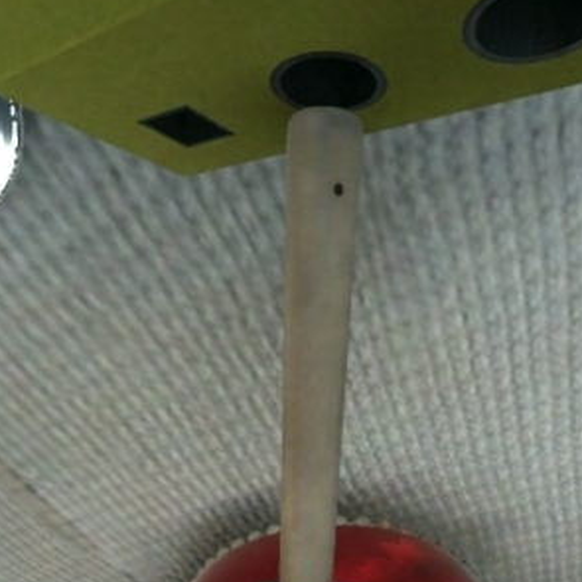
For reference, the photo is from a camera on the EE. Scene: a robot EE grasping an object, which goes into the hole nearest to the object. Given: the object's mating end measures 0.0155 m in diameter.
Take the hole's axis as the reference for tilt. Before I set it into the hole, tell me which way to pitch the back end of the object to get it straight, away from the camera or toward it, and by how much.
Toward the camera by 6°
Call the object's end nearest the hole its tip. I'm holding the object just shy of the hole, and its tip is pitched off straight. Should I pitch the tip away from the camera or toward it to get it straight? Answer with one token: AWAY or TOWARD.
AWAY
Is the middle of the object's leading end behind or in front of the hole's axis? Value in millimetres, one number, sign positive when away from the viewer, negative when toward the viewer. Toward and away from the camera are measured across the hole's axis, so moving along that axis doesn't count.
+4.2
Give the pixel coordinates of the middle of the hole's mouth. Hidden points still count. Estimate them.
x=328, y=85
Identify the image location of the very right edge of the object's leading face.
x=363, y=117
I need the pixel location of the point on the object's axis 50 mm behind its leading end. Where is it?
x=314, y=382
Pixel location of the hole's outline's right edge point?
x=377, y=87
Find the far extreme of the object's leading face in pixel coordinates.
x=325, y=127
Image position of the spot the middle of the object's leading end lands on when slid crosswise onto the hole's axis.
x=327, y=105
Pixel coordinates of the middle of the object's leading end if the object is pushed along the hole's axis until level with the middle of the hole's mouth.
x=326, y=96
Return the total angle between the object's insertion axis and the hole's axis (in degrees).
6°
